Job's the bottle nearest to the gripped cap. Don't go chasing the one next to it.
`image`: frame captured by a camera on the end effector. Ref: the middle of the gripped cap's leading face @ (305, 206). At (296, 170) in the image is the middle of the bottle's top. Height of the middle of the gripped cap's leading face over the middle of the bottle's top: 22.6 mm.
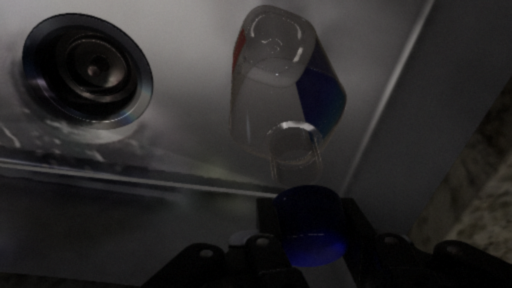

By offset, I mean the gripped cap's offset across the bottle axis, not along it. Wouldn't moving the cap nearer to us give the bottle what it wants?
Yes
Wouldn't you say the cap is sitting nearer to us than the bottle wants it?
No
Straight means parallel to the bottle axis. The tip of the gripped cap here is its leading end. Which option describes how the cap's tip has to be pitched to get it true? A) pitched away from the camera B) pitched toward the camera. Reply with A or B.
A
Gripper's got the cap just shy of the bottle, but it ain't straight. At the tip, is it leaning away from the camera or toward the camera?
Toward
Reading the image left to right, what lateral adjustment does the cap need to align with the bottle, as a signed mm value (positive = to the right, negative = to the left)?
-0.8 mm
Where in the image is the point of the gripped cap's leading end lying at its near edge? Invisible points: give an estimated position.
(301, 185)
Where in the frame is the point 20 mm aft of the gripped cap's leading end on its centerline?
(311, 247)
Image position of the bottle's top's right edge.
(323, 166)
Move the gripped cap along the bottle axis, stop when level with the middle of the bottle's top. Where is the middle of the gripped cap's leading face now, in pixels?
(299, 173)
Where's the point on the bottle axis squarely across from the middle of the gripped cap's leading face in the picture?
(303, 203)
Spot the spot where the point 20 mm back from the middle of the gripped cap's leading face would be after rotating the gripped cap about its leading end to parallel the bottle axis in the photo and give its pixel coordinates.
(312, 242)
